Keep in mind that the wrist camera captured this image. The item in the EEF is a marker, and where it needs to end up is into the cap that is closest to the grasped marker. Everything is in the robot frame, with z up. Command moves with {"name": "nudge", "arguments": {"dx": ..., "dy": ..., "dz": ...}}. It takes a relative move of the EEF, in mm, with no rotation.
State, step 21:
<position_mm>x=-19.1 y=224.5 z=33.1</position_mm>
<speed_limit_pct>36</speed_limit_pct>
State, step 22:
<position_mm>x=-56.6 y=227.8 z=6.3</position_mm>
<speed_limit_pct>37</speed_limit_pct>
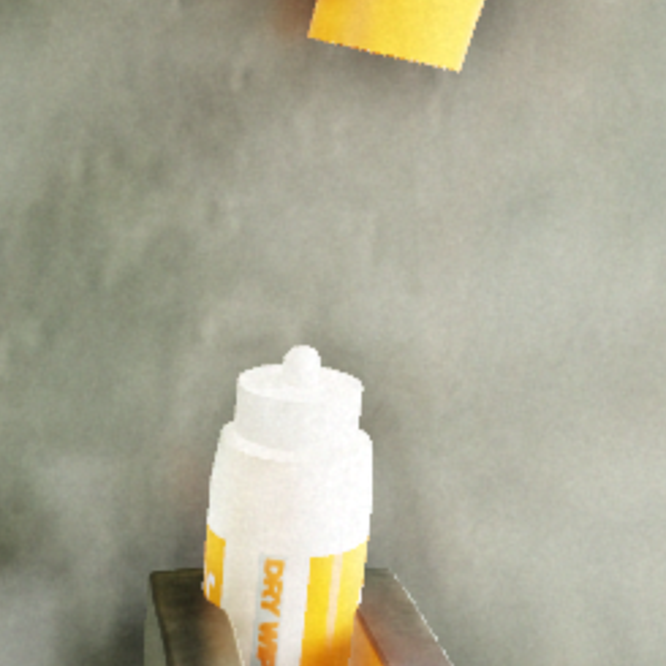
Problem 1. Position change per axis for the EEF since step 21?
x=-37.5 y=3.3 z=-26.8
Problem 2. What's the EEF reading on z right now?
6.3
